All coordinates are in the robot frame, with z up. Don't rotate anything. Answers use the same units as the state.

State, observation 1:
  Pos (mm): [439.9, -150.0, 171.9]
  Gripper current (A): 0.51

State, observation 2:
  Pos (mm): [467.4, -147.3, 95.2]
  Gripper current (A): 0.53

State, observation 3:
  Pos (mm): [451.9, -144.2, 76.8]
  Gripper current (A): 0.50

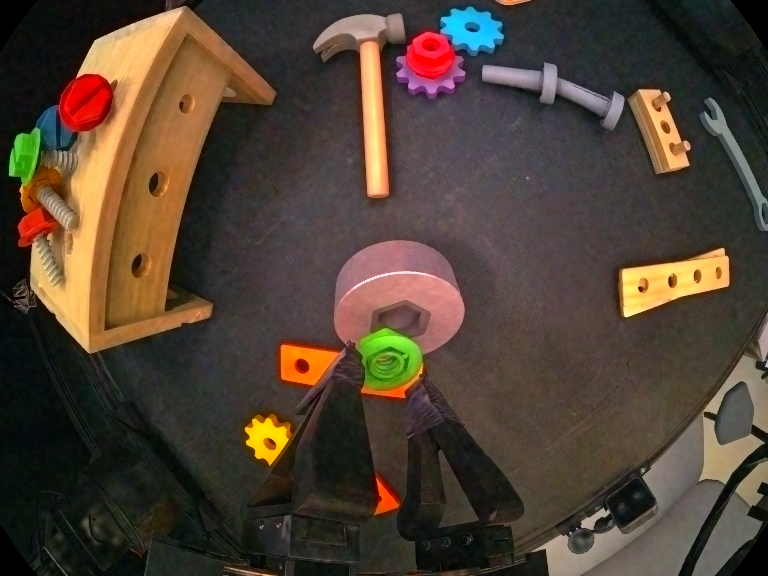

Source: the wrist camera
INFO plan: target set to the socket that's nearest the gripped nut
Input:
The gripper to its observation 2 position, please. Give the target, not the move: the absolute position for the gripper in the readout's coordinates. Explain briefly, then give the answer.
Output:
Now at [451.9, -144.2, 76.8]
Move by [15.5, -3.1, 18.4]
x: 451.9 + 15.5 = 467.4
y: -144.2 - 3.1 = -147.3
z: 76.8 + 18.4 = 95.2
=> [467.4, -147.3, 95.2]
